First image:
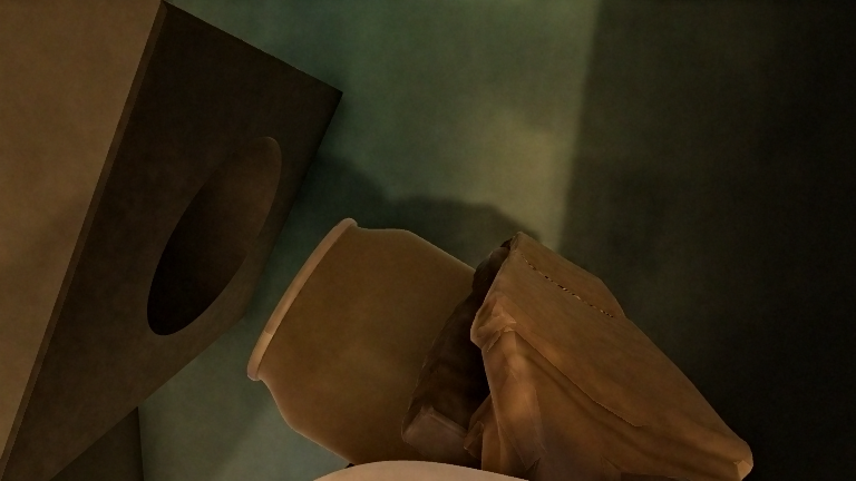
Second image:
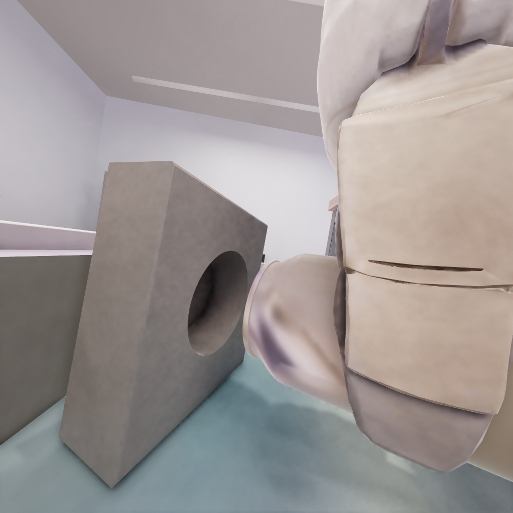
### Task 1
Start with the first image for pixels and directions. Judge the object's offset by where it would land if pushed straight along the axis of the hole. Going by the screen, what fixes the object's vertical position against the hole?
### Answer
Bring it higher
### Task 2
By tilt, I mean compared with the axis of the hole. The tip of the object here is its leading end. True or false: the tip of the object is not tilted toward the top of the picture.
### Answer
False
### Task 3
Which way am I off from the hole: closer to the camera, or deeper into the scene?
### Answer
Closer to the camera.
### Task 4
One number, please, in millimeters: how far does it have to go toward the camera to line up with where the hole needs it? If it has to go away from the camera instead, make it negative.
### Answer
-3.3 mm
